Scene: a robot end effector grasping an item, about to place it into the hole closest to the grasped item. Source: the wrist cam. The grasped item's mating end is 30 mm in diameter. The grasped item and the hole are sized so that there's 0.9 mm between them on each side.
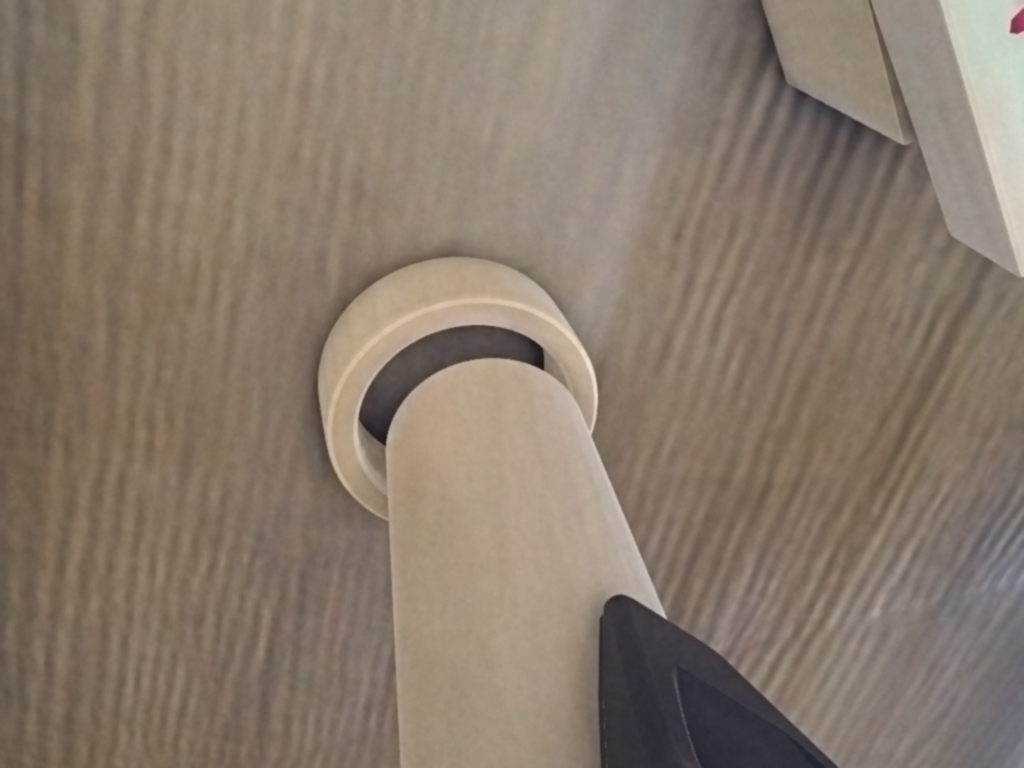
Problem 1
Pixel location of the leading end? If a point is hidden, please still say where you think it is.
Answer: [487, 449]
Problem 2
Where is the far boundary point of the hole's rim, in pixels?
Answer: [499, 504]
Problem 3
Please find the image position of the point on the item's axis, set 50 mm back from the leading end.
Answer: [541, 694]
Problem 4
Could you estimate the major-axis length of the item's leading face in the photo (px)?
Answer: 202 px
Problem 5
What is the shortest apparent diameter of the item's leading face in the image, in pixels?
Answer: 172 px
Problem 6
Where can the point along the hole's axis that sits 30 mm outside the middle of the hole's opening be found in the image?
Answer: [517, 553]
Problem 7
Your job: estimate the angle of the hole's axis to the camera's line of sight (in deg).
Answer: 35 degrees
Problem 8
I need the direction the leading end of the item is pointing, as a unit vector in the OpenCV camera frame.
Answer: [-0.14, -0.45, 0.88]
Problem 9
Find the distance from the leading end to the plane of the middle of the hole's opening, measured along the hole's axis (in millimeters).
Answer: 4.3 mm
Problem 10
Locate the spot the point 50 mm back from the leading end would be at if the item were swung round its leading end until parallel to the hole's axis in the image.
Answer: [592, 710]
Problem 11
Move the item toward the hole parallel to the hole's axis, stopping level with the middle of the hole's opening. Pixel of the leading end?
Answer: [480, 433]
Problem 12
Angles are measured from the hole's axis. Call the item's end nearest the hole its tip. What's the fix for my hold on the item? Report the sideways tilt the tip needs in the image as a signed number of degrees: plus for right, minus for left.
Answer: -5°
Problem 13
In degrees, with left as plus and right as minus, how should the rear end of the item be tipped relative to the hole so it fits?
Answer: -5°
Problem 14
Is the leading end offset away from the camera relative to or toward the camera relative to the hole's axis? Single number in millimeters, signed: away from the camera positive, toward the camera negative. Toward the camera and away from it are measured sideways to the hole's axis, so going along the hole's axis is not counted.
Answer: 2.3
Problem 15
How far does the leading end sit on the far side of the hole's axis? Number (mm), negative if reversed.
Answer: 2.3
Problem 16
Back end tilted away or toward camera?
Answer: toward
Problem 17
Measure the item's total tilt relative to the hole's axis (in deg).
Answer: 8 degrees
